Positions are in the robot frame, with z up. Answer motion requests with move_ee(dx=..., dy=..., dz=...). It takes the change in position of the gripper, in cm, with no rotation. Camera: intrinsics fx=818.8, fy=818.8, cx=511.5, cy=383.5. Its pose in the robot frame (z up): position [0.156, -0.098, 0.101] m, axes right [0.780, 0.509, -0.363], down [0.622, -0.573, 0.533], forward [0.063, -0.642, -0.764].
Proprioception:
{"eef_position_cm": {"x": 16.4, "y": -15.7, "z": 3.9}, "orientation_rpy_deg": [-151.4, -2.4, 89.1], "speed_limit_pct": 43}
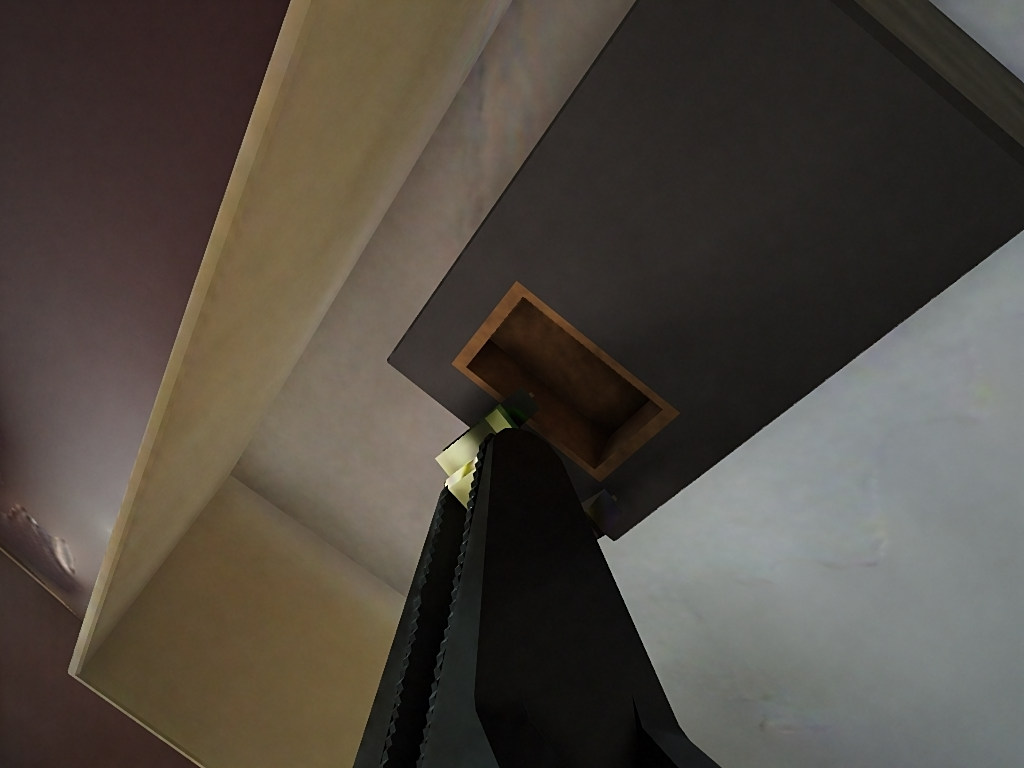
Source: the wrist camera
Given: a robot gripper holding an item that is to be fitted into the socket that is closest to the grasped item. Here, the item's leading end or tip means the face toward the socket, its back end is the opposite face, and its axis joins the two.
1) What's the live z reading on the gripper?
3.9 cm

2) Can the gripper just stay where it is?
move_ee(dx=0.0, dy=0.0, dz=0.0)
